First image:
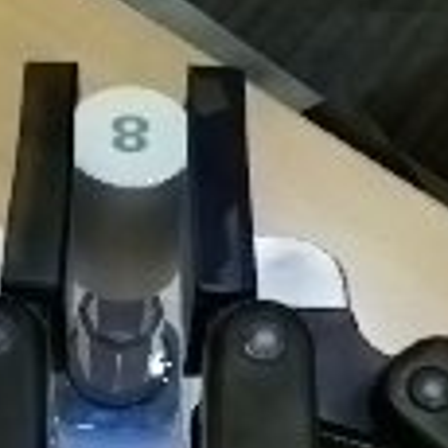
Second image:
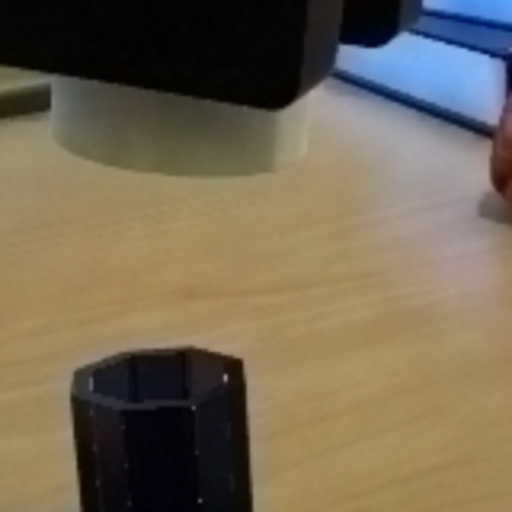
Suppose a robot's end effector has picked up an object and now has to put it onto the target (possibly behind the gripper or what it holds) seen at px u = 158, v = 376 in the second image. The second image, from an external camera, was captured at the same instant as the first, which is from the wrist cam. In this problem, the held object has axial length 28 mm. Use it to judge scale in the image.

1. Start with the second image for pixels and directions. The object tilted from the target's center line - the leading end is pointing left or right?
left
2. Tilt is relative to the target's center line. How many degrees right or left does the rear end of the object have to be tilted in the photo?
9° left.
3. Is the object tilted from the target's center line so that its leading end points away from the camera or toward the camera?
away
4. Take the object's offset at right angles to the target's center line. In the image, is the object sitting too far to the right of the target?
Yes
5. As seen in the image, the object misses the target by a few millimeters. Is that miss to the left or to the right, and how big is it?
To the right, 2.6 mm
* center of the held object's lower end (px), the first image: (122, 251)
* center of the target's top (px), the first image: (120, 310)
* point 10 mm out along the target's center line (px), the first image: (122, 286)
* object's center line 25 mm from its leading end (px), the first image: (130, 145)
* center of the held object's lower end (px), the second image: (177, 142)
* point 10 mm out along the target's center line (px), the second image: (148, 245)
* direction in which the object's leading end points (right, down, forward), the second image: [-0.06, 0.92, 0.39]
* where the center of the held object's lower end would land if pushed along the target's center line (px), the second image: (193, 378)
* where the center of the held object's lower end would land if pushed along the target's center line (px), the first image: (120, 294)
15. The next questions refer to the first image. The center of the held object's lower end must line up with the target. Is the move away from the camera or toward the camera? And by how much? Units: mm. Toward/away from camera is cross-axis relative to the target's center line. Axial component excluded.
toward, 2.7 mm
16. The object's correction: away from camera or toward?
Toward the camera.
